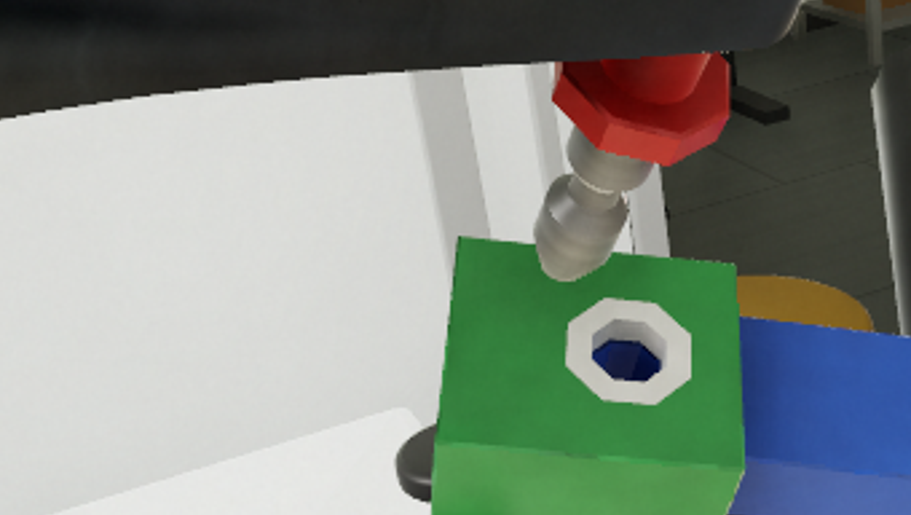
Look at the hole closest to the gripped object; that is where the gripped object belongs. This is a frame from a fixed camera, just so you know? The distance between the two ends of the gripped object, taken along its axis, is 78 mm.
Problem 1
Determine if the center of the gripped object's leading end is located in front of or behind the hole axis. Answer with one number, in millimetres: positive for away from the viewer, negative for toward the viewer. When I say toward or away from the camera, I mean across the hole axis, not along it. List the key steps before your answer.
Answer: Leading end at (560, 266), hole at (629, 350)
Gap along the axis ≈ 17.2 mm
Pushed straight in, it lands at (539, 393)
Its miss has a component of 59.7 px toward the viewer
Scale that way ≈ 9.47 px/mm
Offset = 59.7 / 9.47 = 6.3 mm
=> -6.3

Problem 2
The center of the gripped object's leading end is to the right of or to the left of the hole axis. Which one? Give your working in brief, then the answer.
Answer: Leading end at (560, 266), hole at (629, 350)
Gap along the axis ≈ 17.2 mm
Pushed straight in, it lands at (539, 393)
Its miss has a component of 78.9 px to the left
Scale that way ≈ 11.58 px/mm
Offset = 78.9 / 11.58 = 6.8 mm
=> left

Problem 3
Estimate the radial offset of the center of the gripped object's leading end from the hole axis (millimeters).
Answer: 9.3 mm
